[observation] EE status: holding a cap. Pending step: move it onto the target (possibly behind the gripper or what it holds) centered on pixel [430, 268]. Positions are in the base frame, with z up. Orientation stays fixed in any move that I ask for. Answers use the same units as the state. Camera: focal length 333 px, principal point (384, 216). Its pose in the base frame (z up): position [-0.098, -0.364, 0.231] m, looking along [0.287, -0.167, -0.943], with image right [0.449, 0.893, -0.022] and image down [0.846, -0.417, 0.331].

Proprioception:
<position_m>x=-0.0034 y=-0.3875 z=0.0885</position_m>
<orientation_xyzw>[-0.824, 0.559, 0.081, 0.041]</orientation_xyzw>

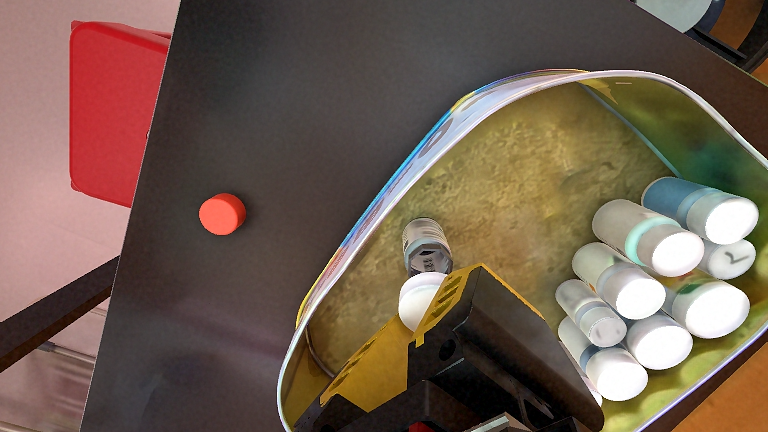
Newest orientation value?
[-0.824, 0.559, 0.081, 0.041]
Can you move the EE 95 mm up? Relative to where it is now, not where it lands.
x=0.0000 y=0.0000 z=0.0950
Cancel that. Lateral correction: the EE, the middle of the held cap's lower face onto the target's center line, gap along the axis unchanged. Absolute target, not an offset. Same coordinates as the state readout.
x=-0.0025 y=-0.3854 z=0.0885
